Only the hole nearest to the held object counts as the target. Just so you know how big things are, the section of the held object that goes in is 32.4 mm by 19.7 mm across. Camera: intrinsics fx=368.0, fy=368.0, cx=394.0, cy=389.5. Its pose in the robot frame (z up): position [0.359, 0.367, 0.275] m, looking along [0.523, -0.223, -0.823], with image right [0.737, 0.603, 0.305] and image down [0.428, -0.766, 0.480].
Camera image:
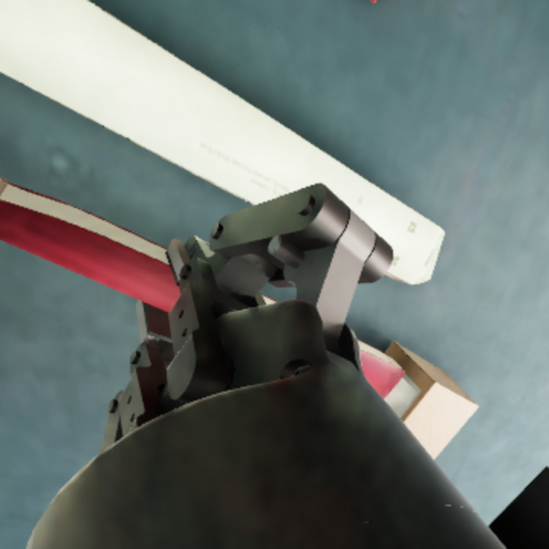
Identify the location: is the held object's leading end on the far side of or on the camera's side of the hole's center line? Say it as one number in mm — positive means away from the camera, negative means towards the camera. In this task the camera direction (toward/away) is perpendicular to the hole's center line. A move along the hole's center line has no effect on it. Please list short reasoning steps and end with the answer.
Leading end at (385,382), hole at (395,403)
Gap along the axis ≈ 9.8 mm
Pushed straight in, it lands at (394,386)
Its miss has a component of 7.3 px away from the camera
Scale that way ≈ 0.96 px/mm
Offset = 7.3 / 0.96 = 7.6 mm
Answer: 7.6
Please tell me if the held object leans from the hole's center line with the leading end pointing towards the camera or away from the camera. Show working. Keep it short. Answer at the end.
If it were straight, the held object would be seen about 47° from end-on
It's seen about 43° from end-on
Its rear end leans 47 - 43 = 4° towards the camera, so its leading end points away from the camera
Answer: Away
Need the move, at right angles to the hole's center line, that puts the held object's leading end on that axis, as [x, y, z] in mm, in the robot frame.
[2.6, -7.9, 10.5]
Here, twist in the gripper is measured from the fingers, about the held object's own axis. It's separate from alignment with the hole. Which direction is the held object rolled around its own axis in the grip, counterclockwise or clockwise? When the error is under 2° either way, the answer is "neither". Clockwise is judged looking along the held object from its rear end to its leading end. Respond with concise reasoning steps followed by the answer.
Across its leading end, its midline runs from (372,399) to (399,365)
Square in the fingers, that would run from (372,399) to (399,364)
So it's rolled about 0°
Answer: neither
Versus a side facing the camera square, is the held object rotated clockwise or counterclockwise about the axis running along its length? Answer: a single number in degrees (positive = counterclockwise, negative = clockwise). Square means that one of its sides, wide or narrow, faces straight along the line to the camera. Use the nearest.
-19
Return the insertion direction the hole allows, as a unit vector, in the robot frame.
[0.97, 0.00, -0.24]
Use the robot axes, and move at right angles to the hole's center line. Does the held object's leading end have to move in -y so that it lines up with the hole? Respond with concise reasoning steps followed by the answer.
Move down in the image ≈ 11.0 mm, along [0.08, -0.94, 0.32]
Move away from the camera ≈ -7.6 mm, along [-0.22, -0.33, -0.92]
y: 11.0 × -0.94 + -7.6 × -0.33 = -7.8 mm
Answer: Yes
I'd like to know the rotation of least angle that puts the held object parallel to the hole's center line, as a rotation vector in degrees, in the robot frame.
[0, -4, 1]
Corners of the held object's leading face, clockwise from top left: (392,357), (406,372), (378,407), (366,391)
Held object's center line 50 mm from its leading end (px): (335,359)
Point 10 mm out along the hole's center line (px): (385,399)
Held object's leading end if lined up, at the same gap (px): (386,399)
